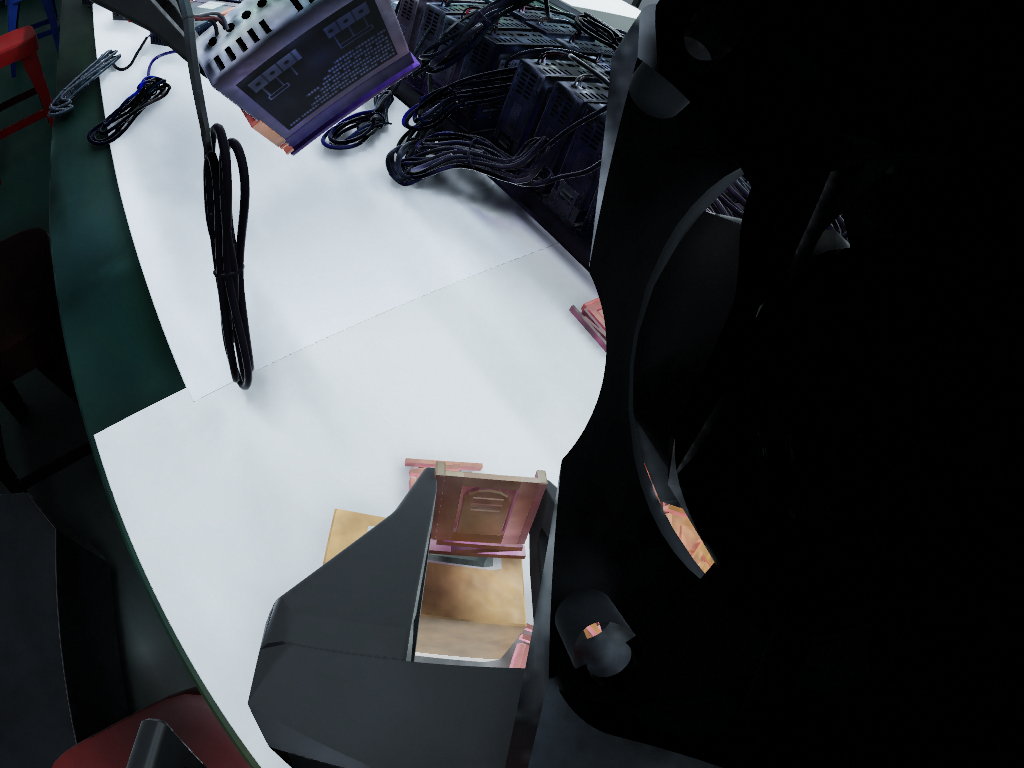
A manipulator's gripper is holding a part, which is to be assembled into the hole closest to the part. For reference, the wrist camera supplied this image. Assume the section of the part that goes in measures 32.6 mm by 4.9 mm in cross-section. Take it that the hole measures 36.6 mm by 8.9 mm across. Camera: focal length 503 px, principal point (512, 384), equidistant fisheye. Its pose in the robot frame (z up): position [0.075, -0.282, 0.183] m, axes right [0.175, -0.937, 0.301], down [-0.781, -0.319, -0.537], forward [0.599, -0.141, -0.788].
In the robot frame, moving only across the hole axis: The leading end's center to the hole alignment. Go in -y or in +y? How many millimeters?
+y, 11.1 mm
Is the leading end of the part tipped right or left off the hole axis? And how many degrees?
Right, 4.9°
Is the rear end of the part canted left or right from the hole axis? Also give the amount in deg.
Left, 4.9°
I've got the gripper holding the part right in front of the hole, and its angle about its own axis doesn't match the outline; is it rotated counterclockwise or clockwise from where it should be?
It's rotated 1.7° counterclockwise from where it should be.
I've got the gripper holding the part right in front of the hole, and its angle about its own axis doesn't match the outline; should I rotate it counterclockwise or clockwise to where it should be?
Rotate it 1.7° clockwise.
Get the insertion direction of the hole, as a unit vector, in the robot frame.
[-0.28, -0.06, -0.96]
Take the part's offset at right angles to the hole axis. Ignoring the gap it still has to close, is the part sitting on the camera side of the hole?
No
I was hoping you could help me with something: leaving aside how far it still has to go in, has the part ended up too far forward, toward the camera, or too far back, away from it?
back
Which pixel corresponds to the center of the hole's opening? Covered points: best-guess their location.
(434, 548)
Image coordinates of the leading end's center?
(471, 551)
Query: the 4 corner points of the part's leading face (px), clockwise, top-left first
(418, 541), (523, 548), (524, 559), (418, 552)
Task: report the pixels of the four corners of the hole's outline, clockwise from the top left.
(376, 526), (492, 544), (493, 568), (373, 551)
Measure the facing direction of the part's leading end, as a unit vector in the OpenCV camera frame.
[-0.20, 0.79, 0.59]
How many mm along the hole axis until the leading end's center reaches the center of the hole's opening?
2.0 mm
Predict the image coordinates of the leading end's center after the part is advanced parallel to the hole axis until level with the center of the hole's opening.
(470, 554)
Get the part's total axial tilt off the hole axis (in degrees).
4.9°
